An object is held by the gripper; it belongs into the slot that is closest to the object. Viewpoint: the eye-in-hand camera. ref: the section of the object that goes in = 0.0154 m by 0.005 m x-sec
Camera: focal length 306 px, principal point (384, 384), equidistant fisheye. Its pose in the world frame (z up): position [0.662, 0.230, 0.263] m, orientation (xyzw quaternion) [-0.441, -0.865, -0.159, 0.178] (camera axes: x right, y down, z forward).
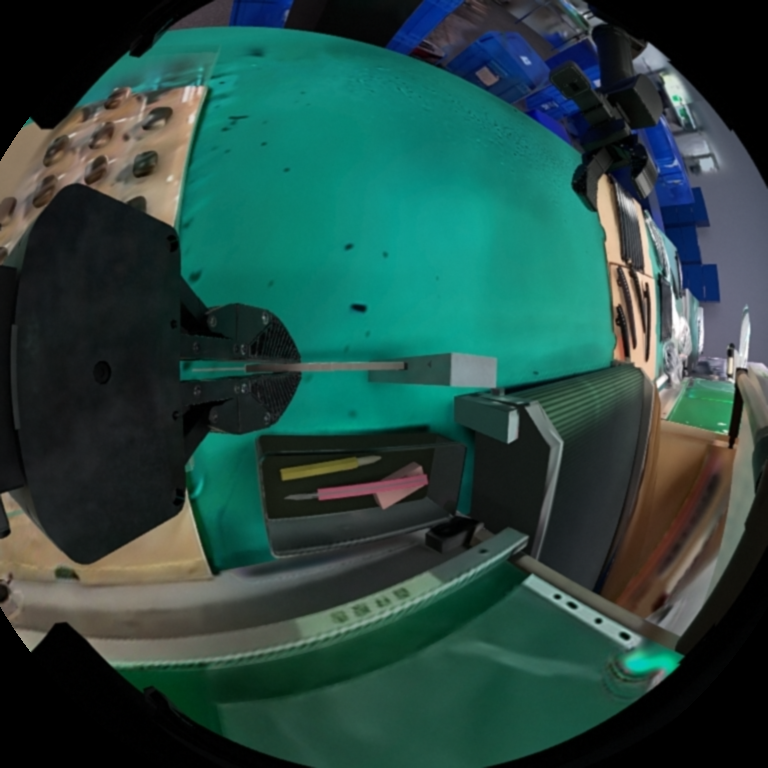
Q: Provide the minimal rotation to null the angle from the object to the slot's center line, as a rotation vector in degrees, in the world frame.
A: [0, 0, -4]

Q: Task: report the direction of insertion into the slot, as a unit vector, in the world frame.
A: [-0.54, 0.84, 0.00]

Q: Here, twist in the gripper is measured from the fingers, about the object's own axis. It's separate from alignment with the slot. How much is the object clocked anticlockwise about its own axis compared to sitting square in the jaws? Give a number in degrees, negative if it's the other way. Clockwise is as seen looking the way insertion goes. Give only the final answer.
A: -2

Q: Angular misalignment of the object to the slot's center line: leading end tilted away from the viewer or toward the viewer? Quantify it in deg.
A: Toward, 1°

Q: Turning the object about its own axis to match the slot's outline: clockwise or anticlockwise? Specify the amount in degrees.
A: Anticlockwise, 3°

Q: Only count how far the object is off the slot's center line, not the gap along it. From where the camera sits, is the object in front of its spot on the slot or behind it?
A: in front

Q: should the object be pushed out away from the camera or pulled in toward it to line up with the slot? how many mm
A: pushed out away from the camera, 2.7 mm

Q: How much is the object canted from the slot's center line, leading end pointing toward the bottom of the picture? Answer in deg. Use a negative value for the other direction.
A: -4
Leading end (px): (399, 365)
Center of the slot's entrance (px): (401, 365)
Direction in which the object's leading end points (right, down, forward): [0.90, -0.03, 0.44]
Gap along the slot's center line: 3.3 mm
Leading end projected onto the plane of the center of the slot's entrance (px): (403, 365)
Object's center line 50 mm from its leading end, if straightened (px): (335, 361)
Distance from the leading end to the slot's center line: 2.7 mm
